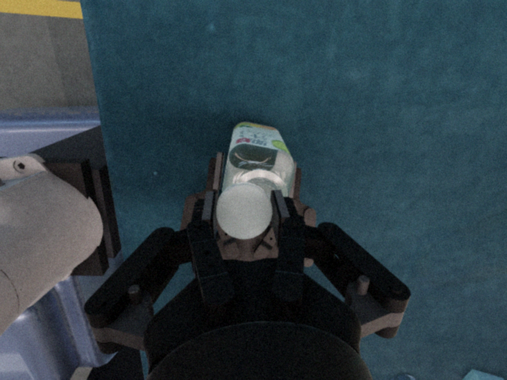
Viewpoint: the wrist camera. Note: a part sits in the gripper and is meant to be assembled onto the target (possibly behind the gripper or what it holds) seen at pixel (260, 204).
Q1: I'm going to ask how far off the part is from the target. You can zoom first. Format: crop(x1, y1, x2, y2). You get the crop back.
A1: crop(180, 130, 310, 260)
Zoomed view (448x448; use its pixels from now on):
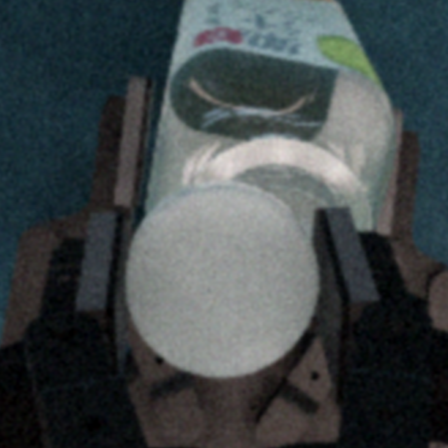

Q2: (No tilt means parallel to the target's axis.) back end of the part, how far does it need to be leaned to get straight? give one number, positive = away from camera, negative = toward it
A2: +15.0°

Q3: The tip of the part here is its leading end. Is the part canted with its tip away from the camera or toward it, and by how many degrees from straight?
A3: Tip away from the camera, 15.0°

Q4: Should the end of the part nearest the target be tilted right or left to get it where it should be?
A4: right

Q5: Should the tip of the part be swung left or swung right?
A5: It should be swung right.
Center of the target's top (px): (276, 257)
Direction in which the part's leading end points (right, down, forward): [-0.07, -0.12, 0.99]

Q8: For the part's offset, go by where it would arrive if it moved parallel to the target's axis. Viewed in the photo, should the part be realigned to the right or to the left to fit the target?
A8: Right

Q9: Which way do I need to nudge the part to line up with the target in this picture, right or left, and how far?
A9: Right, 11.9 mm
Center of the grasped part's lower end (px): (220, 273)
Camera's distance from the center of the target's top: 22.0 cm
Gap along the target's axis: 5.7 mm
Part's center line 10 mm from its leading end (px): (222, 282)
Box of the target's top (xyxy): [200, 186, 352, 323]
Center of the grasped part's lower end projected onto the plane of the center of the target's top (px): (221, 261)
